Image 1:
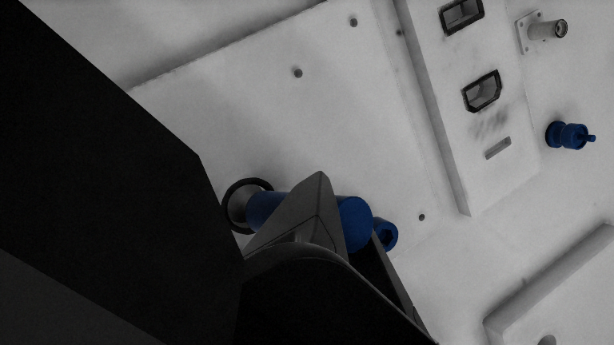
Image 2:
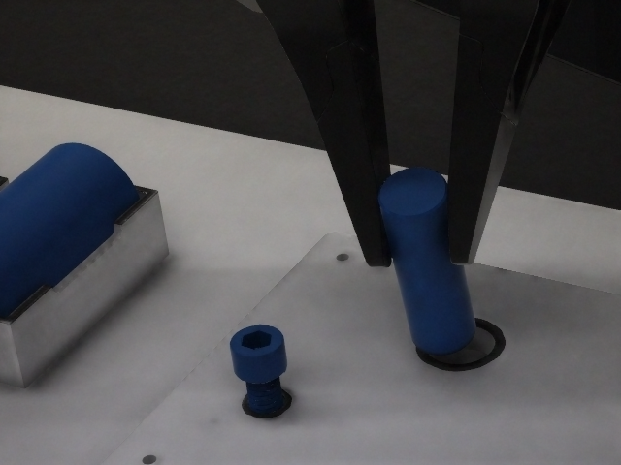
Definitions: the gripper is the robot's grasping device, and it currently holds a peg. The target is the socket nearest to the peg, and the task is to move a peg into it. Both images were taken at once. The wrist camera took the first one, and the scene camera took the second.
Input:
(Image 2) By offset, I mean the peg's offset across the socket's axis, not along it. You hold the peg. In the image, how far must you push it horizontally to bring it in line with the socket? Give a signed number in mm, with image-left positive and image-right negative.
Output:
-4 mm
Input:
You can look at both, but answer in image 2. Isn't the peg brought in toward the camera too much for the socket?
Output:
Yes
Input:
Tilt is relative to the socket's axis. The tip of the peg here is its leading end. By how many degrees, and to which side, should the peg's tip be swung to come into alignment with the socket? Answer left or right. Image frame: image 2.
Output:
5 degrees, left
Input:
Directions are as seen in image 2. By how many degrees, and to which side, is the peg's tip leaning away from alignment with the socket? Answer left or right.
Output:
5 degrees, right
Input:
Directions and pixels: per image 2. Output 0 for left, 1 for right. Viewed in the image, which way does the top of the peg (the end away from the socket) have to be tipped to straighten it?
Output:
1
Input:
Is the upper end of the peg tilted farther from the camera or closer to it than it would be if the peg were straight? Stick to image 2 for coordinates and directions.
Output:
closer
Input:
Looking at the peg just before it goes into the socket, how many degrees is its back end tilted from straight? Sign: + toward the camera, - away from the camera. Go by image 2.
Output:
+14°
